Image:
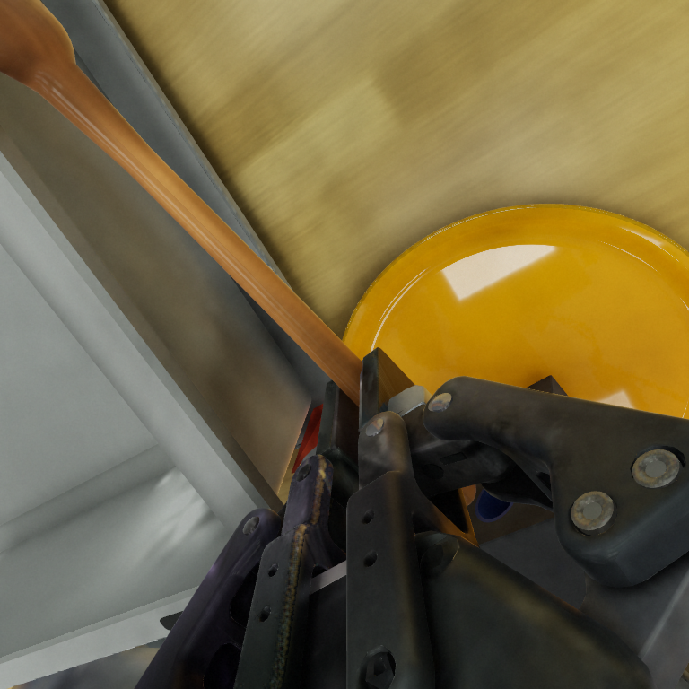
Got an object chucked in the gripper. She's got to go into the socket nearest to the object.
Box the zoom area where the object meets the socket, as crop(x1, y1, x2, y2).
crop(430, 450, 620, 640)
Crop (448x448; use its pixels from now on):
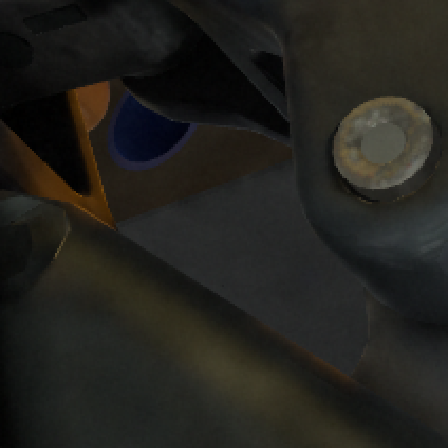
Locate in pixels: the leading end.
(93,109)
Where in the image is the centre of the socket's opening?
(155,113)
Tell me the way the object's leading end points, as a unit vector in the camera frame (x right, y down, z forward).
[0.65, 0.68, 0.34]
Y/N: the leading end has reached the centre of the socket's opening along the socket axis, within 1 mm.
no
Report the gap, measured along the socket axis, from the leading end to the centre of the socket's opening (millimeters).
15
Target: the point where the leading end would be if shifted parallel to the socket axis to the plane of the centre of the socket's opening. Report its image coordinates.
(153,177)
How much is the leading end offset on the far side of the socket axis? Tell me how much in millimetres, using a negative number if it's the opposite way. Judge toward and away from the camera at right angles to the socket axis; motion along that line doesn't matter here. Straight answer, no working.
-12
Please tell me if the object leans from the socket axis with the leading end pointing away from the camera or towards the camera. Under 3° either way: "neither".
away
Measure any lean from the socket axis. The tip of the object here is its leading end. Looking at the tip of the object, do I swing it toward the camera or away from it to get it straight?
Toward
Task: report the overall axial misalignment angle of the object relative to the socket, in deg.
10.1
